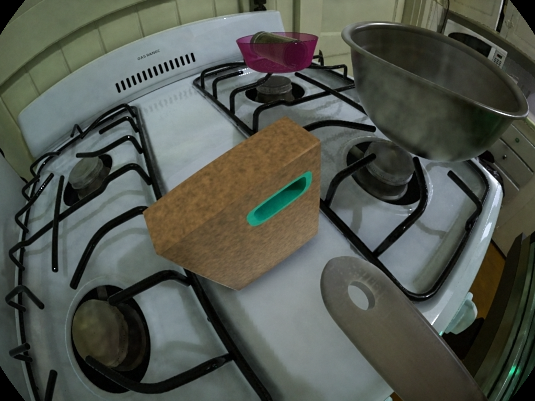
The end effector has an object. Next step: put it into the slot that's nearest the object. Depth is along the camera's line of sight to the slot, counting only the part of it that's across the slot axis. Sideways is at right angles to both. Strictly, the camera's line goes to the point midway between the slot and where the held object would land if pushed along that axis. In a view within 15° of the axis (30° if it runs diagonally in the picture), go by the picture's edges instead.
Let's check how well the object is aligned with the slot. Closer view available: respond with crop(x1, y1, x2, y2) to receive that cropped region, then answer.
crop(220, 121, 500, 401)
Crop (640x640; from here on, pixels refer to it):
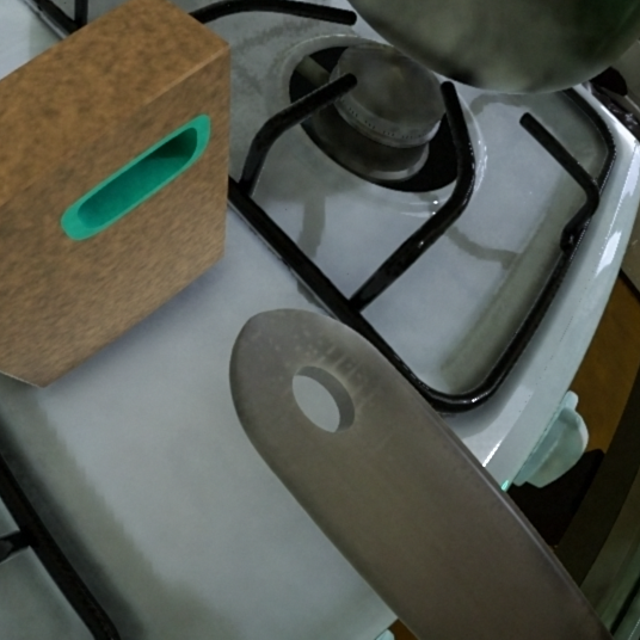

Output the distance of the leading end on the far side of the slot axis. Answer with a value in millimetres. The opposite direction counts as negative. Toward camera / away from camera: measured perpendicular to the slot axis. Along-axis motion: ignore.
4

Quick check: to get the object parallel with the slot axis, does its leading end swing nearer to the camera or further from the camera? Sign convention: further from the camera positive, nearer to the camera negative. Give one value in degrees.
-1
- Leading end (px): (248, 324)
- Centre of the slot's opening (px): (141, 180)
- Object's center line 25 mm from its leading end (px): (354, 444)
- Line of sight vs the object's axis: 81°
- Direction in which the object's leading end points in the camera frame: [-0.56, -0.64, 0.53]
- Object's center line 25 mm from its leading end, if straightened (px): (353, 444)
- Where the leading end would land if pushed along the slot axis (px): (138, 198)
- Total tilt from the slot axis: 1°
